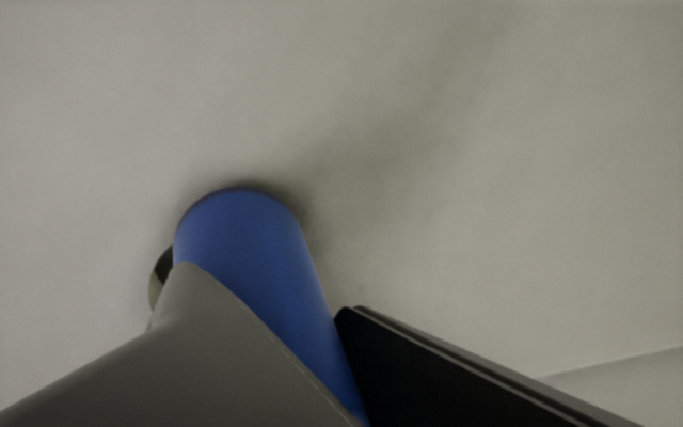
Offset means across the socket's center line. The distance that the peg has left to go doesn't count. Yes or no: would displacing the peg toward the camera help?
No

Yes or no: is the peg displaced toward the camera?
Yes

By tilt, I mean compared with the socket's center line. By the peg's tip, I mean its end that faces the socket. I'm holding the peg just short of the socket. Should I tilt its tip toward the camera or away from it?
Away from the camera.

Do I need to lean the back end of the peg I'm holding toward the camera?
Yes.

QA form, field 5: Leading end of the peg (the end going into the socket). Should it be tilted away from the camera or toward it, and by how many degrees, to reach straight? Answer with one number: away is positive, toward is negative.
5°

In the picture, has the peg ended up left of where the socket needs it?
No

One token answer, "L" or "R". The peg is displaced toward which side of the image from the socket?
R
